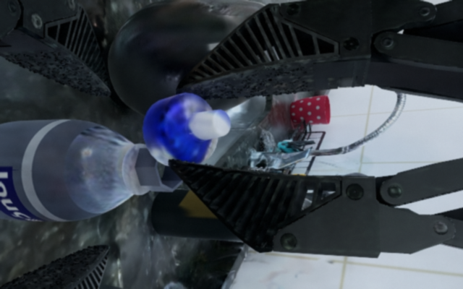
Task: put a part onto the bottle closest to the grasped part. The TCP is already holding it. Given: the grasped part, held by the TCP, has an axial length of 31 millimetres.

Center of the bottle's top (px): (171, 165)
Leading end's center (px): (171, 132)
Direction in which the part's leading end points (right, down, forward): [-0.74, 0.10, 0.66]
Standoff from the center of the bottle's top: 8 mm
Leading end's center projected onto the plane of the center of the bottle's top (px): (157, 133)
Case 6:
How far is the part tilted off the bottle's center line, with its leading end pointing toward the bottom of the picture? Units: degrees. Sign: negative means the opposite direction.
4
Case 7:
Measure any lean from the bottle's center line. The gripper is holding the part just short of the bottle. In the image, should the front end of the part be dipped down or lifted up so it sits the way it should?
up
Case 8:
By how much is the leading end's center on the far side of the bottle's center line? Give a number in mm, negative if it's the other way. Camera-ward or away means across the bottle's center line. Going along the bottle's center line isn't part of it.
-10
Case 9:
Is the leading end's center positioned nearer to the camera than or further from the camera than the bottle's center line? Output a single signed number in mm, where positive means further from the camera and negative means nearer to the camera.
-10
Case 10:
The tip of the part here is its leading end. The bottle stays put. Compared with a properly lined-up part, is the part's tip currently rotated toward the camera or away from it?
The tip is rotated 15° away from the camera.
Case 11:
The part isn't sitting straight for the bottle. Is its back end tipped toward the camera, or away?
Toward
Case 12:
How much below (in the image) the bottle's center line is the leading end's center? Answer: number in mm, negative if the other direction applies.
-15
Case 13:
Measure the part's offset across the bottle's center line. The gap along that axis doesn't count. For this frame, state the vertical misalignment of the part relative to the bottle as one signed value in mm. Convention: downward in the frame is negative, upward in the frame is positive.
+15 mm
